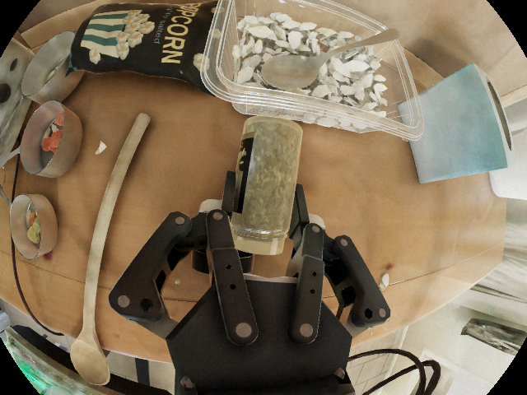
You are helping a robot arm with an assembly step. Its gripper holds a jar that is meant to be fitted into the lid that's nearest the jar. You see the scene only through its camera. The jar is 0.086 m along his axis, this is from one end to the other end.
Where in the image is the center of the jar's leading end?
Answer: [255, 246]
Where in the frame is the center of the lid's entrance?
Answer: [223, 250]
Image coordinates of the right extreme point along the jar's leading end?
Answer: [282, 250]
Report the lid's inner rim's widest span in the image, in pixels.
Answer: 60
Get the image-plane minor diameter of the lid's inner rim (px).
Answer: 11
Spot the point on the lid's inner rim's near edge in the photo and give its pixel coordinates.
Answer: [220, 256]
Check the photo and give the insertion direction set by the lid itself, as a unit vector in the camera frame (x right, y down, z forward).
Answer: [-0.12, 0.99, -0.09]
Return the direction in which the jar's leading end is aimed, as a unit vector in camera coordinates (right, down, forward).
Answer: [-0.15, 0.99, -0.02]
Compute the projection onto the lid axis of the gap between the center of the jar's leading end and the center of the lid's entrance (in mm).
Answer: 5.9
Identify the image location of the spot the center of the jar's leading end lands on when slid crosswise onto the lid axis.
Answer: [224, 242]
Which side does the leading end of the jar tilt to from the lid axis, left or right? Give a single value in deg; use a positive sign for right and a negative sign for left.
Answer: -1
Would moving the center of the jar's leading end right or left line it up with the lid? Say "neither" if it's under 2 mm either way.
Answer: Left
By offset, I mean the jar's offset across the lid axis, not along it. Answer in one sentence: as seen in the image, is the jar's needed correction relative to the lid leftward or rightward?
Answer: Its needed correction is leftward.
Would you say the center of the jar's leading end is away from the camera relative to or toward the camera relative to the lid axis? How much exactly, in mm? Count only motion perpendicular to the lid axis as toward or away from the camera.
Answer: Can't tell exactly from this view: somewhere between 16.0 mm toward and 1.0 mm toward. A closer look or another angle would help.
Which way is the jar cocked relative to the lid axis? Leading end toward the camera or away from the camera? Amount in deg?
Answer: 4° away
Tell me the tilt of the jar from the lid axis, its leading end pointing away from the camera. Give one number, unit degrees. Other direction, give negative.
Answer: 4
